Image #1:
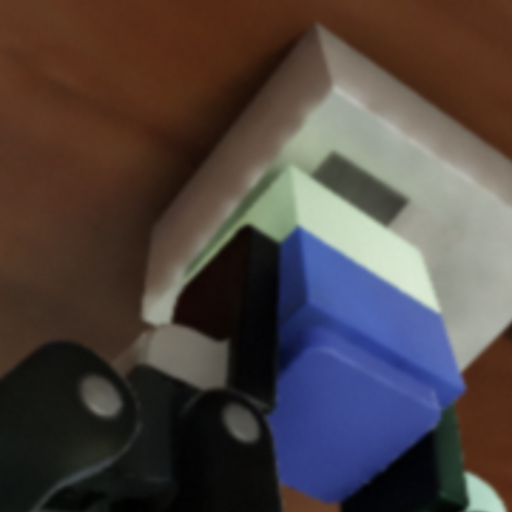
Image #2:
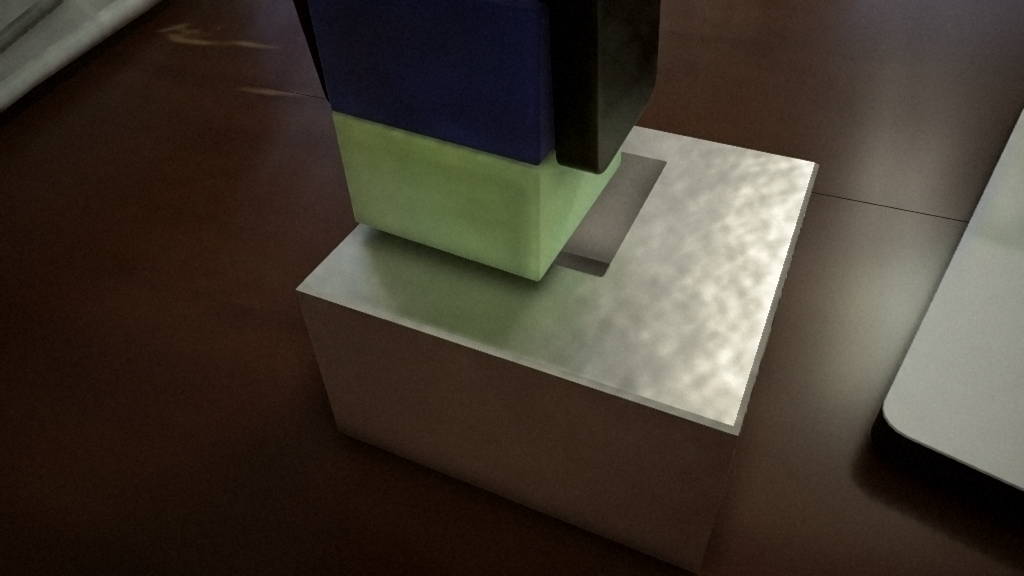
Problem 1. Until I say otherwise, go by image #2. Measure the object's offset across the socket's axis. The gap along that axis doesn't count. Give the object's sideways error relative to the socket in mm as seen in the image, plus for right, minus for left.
-8.3 mm

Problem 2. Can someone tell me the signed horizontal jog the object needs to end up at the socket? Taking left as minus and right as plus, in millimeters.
+8.3 mm

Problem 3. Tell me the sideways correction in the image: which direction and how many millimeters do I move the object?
Right, 8.3 mm

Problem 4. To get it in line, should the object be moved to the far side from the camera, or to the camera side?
To the far side from the camera, 2.5 mm.

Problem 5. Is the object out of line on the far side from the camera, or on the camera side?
On the camera side, 2.5 mm.

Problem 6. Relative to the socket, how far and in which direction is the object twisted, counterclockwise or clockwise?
It's twisted 2° clockwise.
